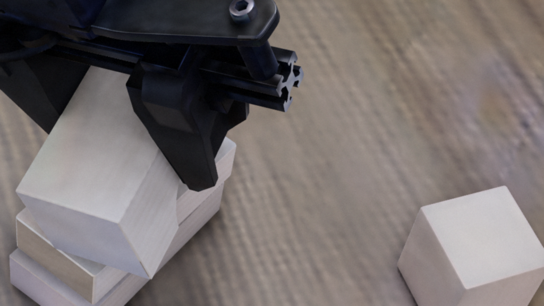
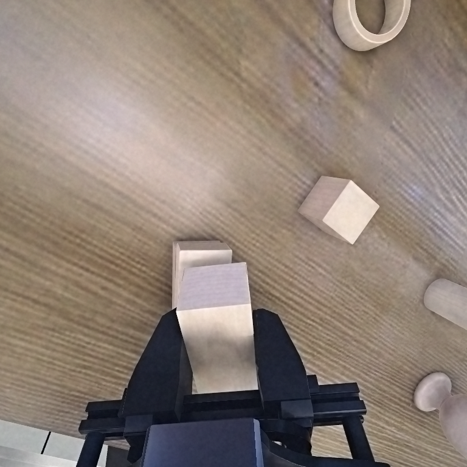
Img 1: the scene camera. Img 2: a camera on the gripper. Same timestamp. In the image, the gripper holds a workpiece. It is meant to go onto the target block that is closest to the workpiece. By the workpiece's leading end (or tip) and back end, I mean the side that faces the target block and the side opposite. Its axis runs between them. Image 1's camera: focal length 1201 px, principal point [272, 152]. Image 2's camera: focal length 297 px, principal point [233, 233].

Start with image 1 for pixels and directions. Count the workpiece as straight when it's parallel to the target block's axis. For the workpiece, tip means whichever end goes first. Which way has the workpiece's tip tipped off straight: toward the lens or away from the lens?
Away from the lens, by 5°.
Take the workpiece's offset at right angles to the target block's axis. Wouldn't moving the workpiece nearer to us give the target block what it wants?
No
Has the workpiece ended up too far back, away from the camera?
No
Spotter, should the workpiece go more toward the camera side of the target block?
No
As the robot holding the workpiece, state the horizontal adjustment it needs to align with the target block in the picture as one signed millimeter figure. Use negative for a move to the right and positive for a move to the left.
+6.4 mm
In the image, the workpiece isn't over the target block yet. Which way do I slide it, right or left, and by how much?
Left, 6.4 mm
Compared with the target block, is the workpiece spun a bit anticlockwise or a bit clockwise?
anticlockwise
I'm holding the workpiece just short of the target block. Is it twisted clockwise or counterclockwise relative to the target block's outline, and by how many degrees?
Counterclockwise, 13 degrees.
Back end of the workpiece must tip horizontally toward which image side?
Right
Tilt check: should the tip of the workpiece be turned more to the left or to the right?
left
